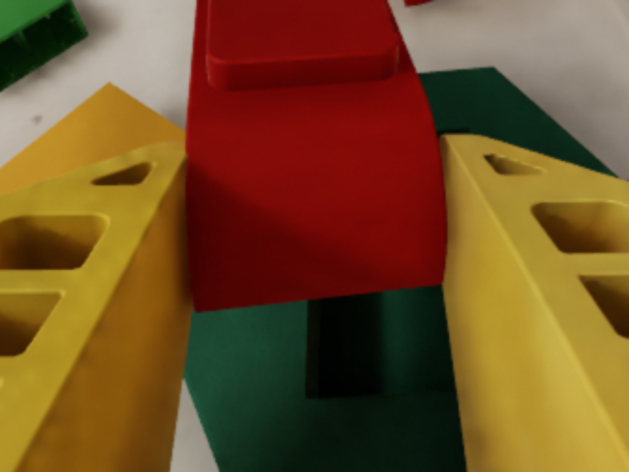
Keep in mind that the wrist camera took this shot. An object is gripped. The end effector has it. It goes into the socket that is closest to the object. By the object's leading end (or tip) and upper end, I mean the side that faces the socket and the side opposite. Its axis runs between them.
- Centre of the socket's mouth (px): (400, 243)
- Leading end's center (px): (304, 165)
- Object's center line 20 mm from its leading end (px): (303, 59)
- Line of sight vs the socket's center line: 30 deg
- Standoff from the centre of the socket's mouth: 0.0253 m
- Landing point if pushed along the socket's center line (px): (325, 250)
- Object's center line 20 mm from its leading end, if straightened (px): (282, 77)

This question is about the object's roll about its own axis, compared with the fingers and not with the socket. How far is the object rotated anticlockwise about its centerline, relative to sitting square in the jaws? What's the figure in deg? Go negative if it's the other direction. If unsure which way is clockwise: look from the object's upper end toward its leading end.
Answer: 6

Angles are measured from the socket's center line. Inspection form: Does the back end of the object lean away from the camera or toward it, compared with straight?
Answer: The back end leans 10° away from the camera.

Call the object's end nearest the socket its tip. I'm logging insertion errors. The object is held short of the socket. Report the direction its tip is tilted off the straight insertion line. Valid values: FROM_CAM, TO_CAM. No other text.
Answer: TO_CAM

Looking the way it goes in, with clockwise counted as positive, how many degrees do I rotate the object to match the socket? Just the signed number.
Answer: +8

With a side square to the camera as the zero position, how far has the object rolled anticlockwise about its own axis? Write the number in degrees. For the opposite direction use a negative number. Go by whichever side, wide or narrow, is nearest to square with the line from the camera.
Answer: 5

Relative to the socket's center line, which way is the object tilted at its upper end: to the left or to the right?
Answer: Right

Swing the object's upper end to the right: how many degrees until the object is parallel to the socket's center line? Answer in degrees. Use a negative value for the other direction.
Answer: -9
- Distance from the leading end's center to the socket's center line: 0.0135 m
